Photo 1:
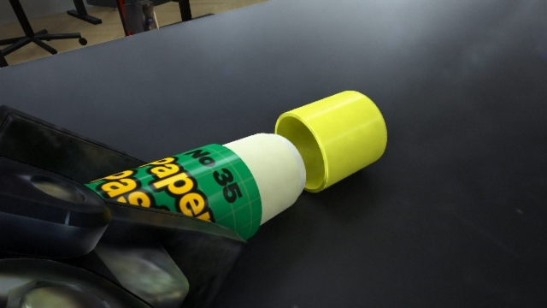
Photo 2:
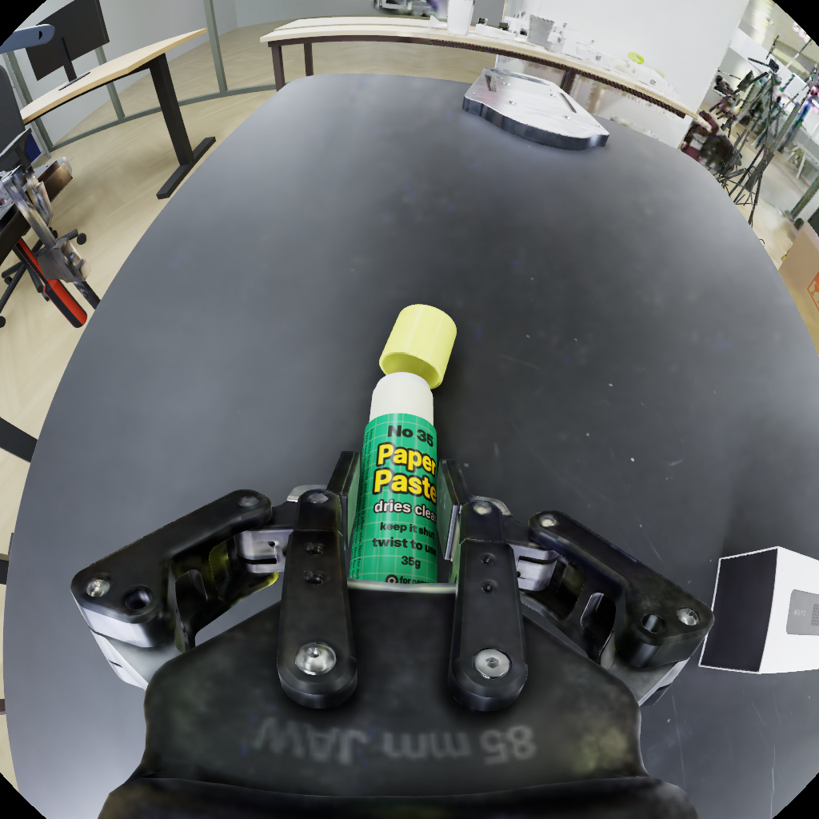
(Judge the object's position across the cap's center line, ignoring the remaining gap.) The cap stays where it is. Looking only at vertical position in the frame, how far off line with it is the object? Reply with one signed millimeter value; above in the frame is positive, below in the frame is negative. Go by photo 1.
-2 mm

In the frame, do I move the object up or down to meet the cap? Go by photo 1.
up

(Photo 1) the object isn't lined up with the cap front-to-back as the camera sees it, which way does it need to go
forward, toward the camera

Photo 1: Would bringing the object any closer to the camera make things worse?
No

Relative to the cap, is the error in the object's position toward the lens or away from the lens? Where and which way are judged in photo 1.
Away from the lens

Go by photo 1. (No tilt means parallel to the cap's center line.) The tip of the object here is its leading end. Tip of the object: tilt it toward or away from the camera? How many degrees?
Toward, 20°

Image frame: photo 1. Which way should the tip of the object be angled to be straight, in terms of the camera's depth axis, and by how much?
Toward the camera, 20°

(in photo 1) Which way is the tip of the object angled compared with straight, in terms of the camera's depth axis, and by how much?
Away from the camera, 20°
